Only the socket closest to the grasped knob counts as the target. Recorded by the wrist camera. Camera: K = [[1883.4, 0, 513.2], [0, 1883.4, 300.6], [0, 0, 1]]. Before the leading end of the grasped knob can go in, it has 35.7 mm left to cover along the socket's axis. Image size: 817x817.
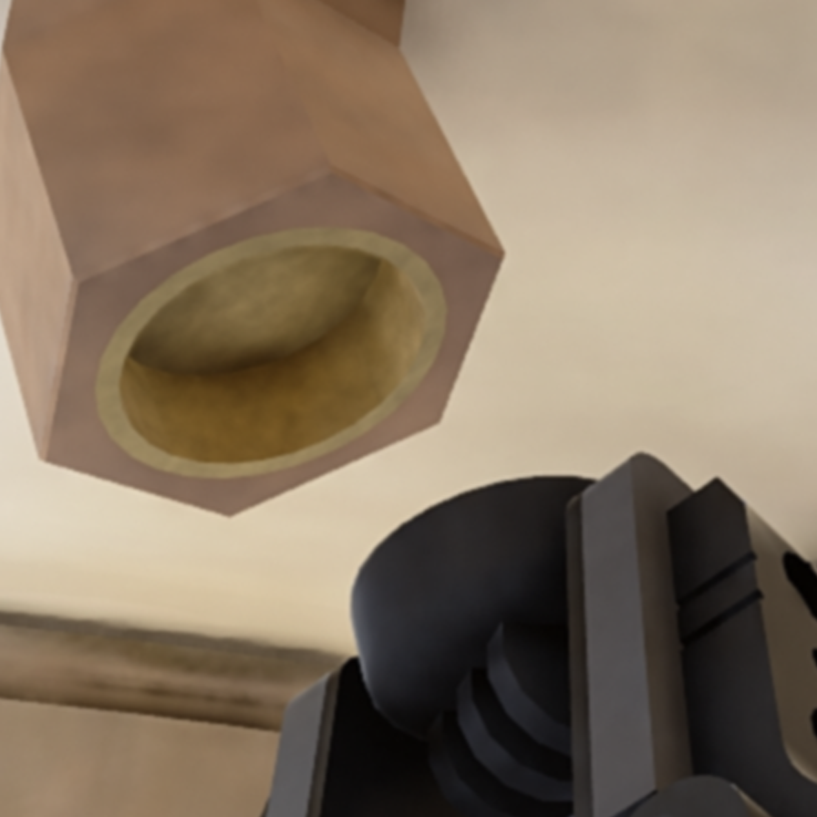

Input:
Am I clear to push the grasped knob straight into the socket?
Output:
Not yet. Tilt the grasped knob's tail end 7° right, pivoting on its leading end. Move the grasped knob 12 mm left and 6 mm to the far side. Then slide it straight in.
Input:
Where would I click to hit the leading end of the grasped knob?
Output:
(505,570)
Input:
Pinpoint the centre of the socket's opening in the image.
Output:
(276,359)
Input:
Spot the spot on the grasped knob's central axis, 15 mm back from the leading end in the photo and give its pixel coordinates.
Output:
(550,725)
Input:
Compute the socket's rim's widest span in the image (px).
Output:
317
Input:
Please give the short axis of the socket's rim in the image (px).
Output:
198
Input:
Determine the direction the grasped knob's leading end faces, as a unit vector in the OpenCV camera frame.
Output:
[-0.24, -0.73, 0.64]
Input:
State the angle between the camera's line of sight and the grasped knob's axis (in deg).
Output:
58
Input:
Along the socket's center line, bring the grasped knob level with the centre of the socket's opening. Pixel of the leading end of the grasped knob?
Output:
(372,274)
